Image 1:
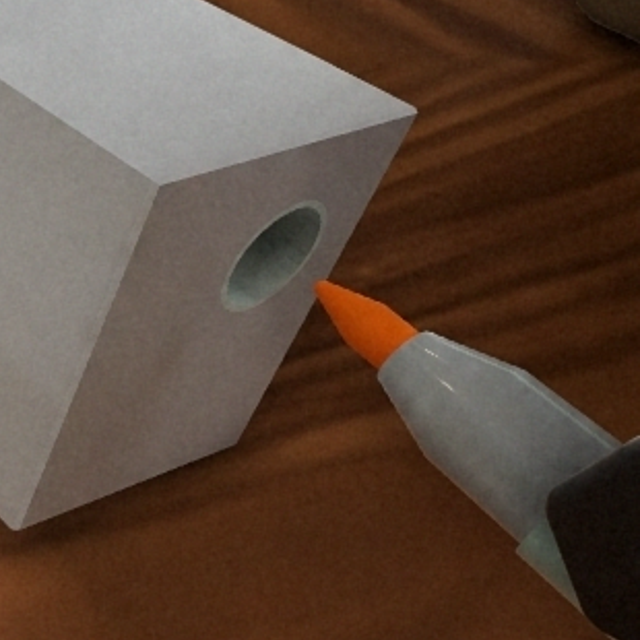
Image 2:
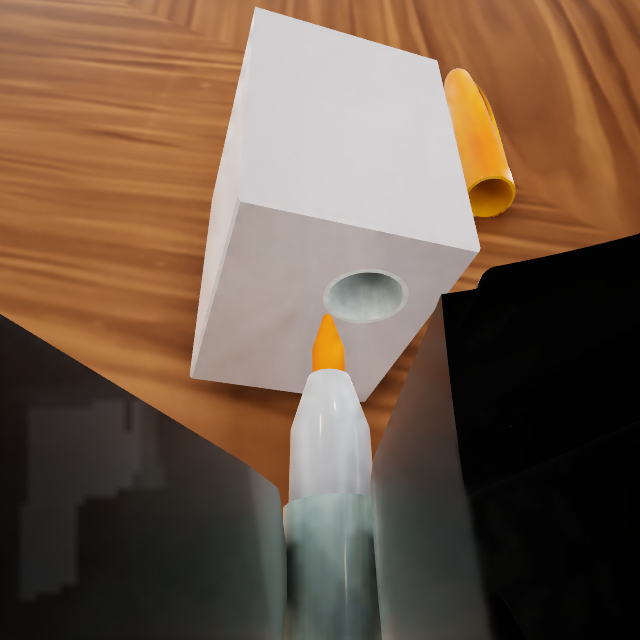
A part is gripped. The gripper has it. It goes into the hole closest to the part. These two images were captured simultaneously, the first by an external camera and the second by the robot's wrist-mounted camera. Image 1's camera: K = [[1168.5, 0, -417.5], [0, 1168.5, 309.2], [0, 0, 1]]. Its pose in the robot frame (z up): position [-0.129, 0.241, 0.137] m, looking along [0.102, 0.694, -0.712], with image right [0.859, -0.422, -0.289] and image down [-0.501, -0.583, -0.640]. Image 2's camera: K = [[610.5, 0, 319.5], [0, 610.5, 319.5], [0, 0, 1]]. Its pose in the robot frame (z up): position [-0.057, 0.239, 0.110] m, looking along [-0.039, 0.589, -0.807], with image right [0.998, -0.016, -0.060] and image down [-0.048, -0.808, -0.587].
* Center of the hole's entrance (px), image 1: (274, 257)
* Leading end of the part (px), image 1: (315, 281)
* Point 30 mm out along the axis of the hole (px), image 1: (568, 452)
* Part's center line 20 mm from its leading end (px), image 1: (511, 445)
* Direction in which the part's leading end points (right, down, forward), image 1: [-0.45, -0.69, 0.57]
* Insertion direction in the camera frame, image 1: [-0.42, -0.58, 0.69]
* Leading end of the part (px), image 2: (327, 313)
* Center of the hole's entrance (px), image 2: (365, 297)
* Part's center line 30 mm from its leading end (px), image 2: (331, 544)
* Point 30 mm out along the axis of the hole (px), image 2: (379, 482)
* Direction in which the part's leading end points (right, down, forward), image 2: [-0.01, -0.89, 0.45]
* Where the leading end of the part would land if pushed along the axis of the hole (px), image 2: (326, 265)
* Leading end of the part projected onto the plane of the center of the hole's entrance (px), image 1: (237, 230)

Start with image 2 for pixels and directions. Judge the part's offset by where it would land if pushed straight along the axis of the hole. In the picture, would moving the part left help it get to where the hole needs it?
No

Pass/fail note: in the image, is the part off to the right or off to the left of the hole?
Off to the left

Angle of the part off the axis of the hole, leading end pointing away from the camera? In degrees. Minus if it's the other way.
-9

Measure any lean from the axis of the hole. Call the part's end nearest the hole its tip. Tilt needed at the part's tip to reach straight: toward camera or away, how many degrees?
Away, 9°

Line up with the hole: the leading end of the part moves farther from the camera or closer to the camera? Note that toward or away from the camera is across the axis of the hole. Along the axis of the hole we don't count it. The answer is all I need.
Farther

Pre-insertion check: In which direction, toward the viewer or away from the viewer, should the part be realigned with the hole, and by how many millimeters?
Away from the viewer, 8.2 mm
